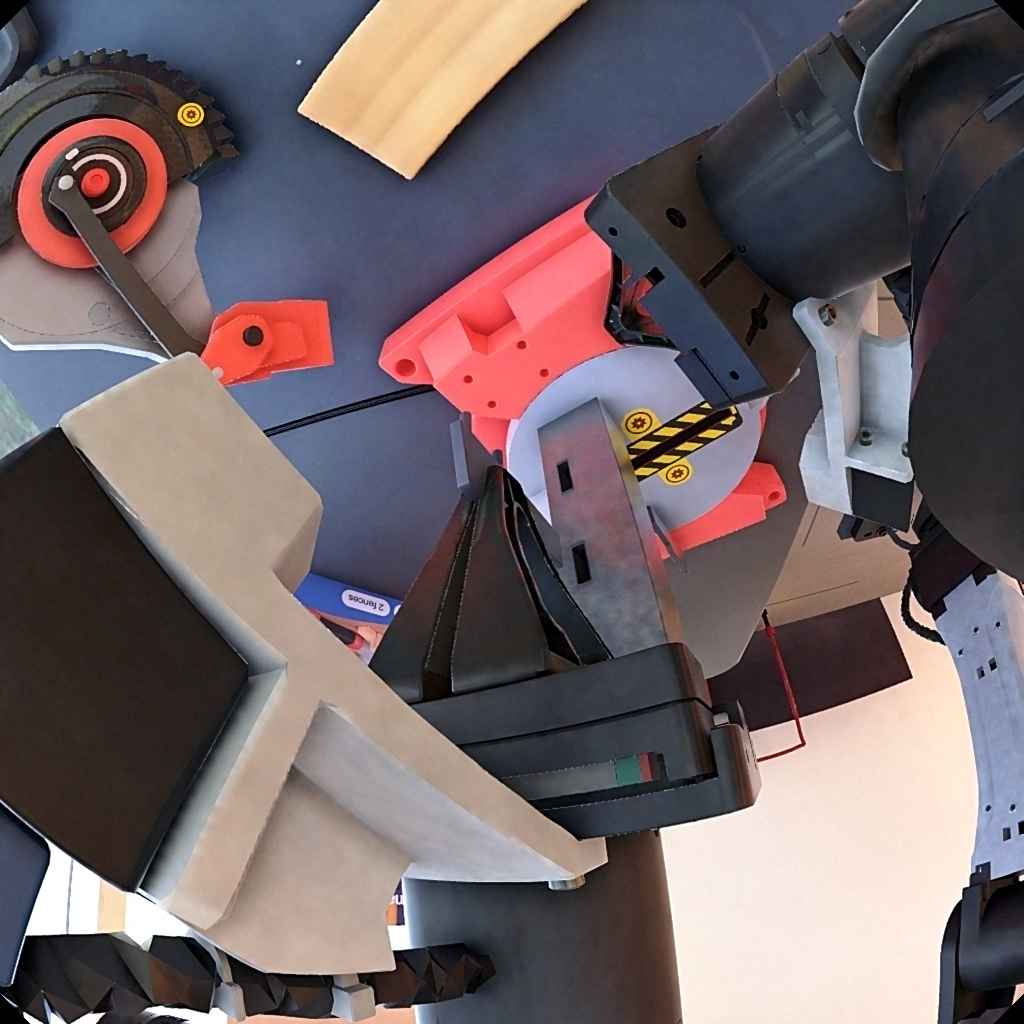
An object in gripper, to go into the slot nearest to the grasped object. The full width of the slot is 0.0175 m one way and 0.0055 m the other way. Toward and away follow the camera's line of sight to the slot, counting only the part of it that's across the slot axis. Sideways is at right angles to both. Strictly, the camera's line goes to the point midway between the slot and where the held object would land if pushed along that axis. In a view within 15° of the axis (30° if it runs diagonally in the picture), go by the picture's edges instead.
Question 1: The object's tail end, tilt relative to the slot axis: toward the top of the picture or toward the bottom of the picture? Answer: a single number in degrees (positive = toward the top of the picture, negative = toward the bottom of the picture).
3

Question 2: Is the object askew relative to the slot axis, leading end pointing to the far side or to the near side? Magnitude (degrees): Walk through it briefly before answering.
If it were straight, the object would be seen about 43° from end-on
It's seen about 39° from end-on
Its tail end leans 43 - 39 = 4° to the near side, so its leading end points to the far side
Final answer: Far side, 4 degrees

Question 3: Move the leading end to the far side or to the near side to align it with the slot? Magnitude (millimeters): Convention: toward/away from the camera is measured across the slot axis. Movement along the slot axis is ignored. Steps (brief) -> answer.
Leading end at (557, 552), slot at (581, 563)
Gap along the axis ≈ 11.6 mm
Pushed straight in, it lands at (572, 566)
Its miss has a component of 4.4 px to the far side
Scale that way ≈ 1.97 px/mm
Offset = 4.4 / 1.97 = 2.2 mm
Final answer: Near side, 2.2 mm
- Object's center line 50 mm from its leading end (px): (485, 473)
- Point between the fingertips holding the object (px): (494, 480)
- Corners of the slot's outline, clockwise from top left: (571, 548), (583, 542), (590, 579), (578, 585)
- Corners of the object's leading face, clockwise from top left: (550, 538), (559, 534), (564, 568), (554, 571)
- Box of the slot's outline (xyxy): [571, 542, 590, 585]
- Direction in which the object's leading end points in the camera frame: [0.49, 0.53, 0.69]
